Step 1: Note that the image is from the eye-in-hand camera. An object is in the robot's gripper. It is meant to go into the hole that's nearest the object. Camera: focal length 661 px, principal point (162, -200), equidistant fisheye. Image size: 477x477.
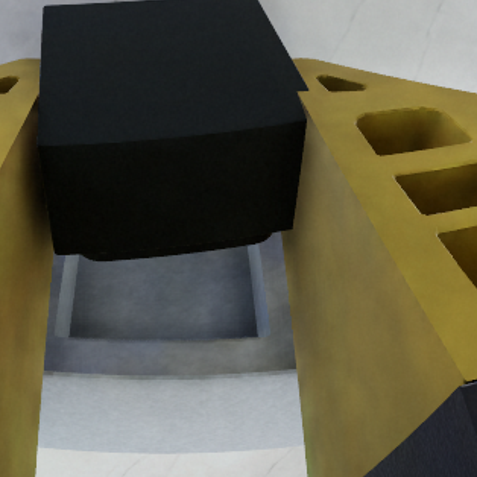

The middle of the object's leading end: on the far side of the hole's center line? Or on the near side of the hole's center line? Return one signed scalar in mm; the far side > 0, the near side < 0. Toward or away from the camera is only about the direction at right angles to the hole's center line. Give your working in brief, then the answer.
Leading end at (165, 189), hole at (162, 260)
Gap along the axis ≈ 21.5 mm
Pushed straight in, it lands at (166, 269)
Its miss has a component of 8.6 px to the near side
Scale that way ≈ 4.55 px/mm
Offset = 8.6 / 4.55 = 1.9 mm
=> -1.9
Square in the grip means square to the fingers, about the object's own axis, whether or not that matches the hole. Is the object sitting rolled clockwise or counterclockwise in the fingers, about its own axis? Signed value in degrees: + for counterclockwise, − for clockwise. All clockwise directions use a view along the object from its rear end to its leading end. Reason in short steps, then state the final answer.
Across its leading end, its midline runs from (74, 196) to (254, 178)
Square in the fingers, that would run from (74, 187) to (257, 186)
So it's rolled about 8° counterclockwise
=> 8
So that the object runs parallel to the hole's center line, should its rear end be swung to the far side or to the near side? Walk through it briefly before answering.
Leading end at (165, 189)
20 mm back along its center line: (164, 84)
If it were straight, that would be at (164, 89)
The difference has a component of 5.3 px to the far side
At about 4.8 px/mm, that's 5.3 / 4.8 = 1.1 mm
Its rear end leans asin(1.1 / 20) = 3° that way, so its leading end points to the near side
=> near side
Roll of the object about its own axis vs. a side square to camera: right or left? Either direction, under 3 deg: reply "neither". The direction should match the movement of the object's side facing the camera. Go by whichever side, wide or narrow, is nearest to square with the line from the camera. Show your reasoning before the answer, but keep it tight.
Across its leading end, its midline runs from (74, 196) to (254, 178)
Square to the camera, that would run from (74, 188) to (257, 186)
So it's rolled about 8° right
=> right
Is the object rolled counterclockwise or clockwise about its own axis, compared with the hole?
counterclockwise
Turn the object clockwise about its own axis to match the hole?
yes
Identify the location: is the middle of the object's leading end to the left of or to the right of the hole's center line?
right
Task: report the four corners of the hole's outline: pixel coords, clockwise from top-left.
(75, 190), (251, 189), (270, 336), (53, 336)
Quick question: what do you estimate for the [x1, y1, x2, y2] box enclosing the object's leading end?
[71, 125, 279, 264]
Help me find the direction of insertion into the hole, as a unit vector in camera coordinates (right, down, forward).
[0.01, 0.97, 0.26]
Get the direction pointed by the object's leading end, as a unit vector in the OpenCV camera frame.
[0.01, 0.98, 0.20]
